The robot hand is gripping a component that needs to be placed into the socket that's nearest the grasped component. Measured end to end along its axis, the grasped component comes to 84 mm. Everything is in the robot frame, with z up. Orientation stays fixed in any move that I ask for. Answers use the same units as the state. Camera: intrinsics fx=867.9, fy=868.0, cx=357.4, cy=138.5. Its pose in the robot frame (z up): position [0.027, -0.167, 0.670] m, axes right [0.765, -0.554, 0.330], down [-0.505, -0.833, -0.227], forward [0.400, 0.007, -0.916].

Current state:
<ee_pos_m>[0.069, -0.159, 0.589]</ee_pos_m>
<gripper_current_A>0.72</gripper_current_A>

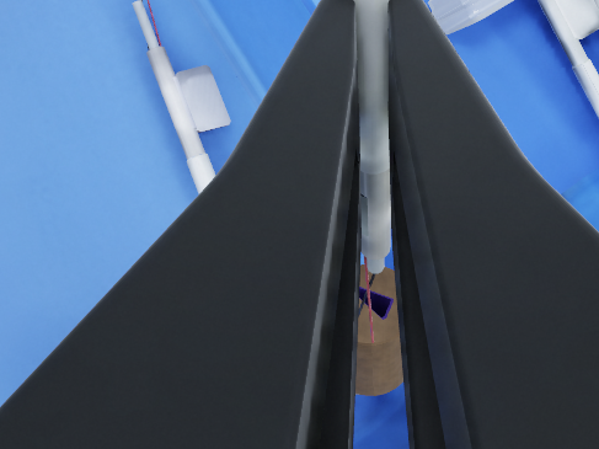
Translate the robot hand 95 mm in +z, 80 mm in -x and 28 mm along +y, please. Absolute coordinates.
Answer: [-0.011, -0.131, 0.684]
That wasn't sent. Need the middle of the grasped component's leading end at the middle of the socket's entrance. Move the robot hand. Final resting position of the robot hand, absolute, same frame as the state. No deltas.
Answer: [0.075, -0.156, 0.584]
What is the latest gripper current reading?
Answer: 0.72 A
